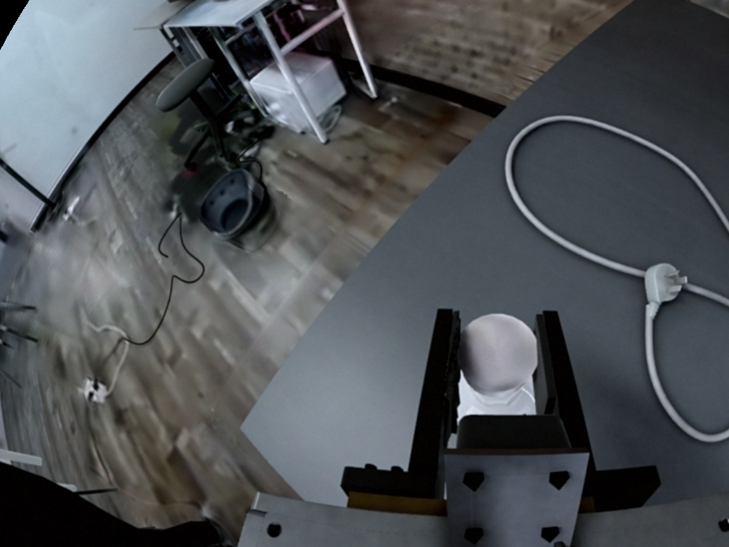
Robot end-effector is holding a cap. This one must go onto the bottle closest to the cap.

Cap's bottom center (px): (495, 364)
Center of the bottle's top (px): (495, 377)
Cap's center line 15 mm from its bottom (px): (497, 352)
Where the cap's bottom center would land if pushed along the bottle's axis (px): (496, 366)
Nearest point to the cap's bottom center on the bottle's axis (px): (494, 375)

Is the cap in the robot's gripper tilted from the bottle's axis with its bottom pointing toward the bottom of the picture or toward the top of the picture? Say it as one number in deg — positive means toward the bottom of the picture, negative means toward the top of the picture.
7

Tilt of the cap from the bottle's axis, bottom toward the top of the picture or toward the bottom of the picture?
Down

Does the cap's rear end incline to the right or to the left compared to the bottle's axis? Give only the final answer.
Right

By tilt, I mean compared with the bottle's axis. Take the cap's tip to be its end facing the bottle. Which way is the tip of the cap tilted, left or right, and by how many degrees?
Left, 6 degrees

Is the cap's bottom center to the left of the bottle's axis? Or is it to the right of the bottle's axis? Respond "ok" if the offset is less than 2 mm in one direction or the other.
ok

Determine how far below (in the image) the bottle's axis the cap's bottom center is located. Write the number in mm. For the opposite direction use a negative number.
-5.2
